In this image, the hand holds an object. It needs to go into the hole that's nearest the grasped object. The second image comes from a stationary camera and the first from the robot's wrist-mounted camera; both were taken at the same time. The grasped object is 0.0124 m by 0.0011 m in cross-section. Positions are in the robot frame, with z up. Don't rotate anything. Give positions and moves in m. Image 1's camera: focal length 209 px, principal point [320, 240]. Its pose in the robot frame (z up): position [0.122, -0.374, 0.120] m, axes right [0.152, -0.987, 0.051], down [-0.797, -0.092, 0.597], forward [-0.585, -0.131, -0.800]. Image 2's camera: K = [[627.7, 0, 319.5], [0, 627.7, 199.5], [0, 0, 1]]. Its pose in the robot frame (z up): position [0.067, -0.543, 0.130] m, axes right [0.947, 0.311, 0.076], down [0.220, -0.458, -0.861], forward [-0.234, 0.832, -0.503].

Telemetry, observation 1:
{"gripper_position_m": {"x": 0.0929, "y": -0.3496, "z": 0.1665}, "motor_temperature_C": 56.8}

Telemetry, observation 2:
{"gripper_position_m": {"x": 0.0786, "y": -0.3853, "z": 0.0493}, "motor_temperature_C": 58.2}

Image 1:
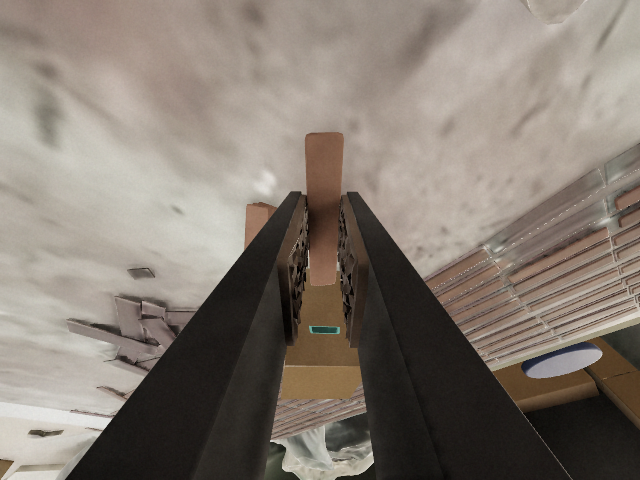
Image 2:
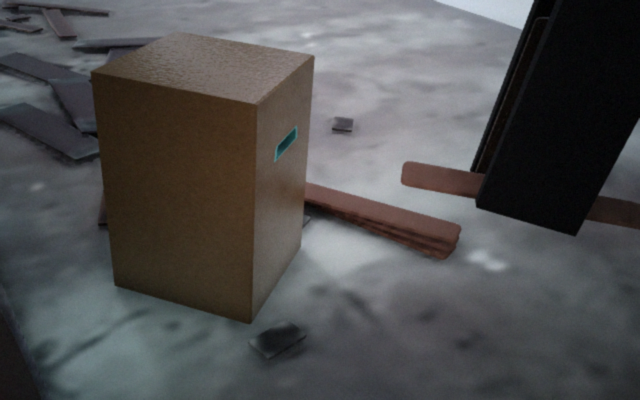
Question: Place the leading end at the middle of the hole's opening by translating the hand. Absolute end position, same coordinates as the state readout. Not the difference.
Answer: {"x": 0.0469, "y": -0.3911, "z": 0.0535}
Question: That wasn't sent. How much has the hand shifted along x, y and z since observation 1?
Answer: {"x": -0.0143, "y": -0.0357, "z": -0.1172}
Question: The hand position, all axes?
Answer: {"x": 0.0786, "y": -0.3853, "z": 0.0493}
